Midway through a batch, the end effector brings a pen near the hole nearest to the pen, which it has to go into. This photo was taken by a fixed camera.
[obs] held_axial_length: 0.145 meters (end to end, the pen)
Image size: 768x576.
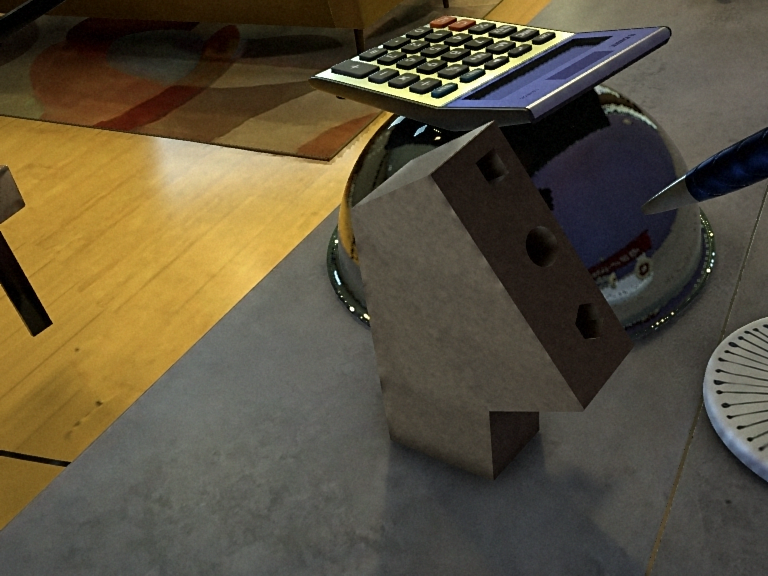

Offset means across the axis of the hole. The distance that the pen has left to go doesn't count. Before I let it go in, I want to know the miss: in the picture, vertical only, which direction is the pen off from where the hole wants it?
Up
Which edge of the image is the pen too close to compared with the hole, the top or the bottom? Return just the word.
top
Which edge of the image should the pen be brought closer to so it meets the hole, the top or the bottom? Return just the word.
bottom
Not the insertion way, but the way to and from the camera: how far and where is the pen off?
6.1 mm too far from the camera
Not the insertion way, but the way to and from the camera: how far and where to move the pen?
6.1 mm closer to the camera
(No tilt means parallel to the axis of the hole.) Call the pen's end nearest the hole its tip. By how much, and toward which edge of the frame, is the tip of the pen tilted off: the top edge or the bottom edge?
9° toward the bottom edge
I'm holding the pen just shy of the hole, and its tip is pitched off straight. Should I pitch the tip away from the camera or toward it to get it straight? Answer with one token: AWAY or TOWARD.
AWAY
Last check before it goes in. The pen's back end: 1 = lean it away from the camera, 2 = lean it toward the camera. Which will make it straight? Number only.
2
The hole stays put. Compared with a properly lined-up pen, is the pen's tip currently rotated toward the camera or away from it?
The tip is rotated 5° toward the camera.
